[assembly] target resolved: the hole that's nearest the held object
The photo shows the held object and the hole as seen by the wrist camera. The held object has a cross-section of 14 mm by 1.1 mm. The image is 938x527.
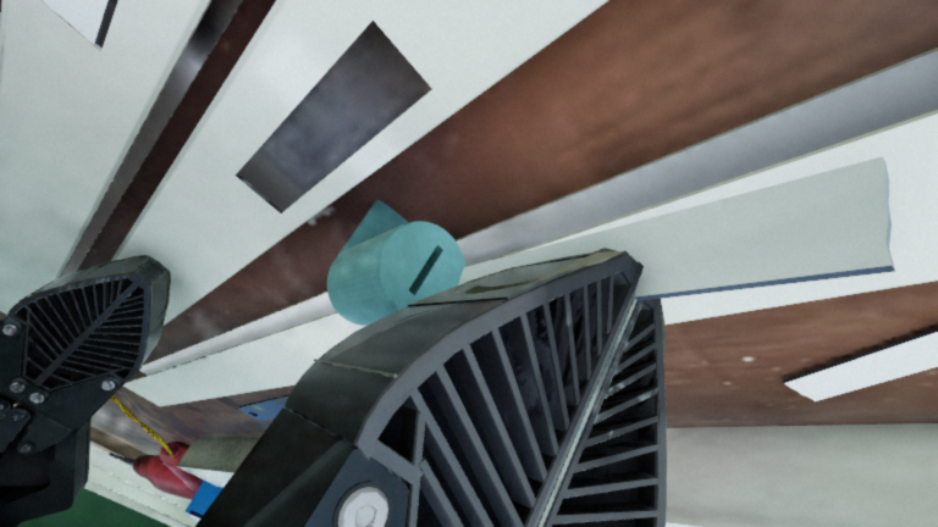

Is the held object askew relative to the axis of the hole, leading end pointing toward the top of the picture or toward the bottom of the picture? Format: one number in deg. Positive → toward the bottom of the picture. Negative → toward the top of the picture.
1
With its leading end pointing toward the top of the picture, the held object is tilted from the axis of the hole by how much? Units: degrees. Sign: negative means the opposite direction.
-1
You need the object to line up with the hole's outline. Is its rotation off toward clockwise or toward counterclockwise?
It's off toward counterclockwise.
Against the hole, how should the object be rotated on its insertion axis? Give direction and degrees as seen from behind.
Clockwise 8°
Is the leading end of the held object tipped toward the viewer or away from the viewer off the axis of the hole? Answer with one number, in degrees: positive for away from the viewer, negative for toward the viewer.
-2
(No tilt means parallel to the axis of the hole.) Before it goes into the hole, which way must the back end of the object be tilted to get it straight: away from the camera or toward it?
The back end must be tilted 2° toward the camera.
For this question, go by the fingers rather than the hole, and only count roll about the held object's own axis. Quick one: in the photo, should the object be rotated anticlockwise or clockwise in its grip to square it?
It should be rotated clockwise in its grip.
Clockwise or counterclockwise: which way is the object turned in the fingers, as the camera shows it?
counterclockwise
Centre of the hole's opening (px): (426, 269)
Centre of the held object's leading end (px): (455, 294)
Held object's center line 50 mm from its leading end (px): (658, 255)
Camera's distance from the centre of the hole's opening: 11.9 cm
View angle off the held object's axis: 36°
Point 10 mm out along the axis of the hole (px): (448, 263)
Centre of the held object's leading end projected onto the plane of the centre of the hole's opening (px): (424, 299)
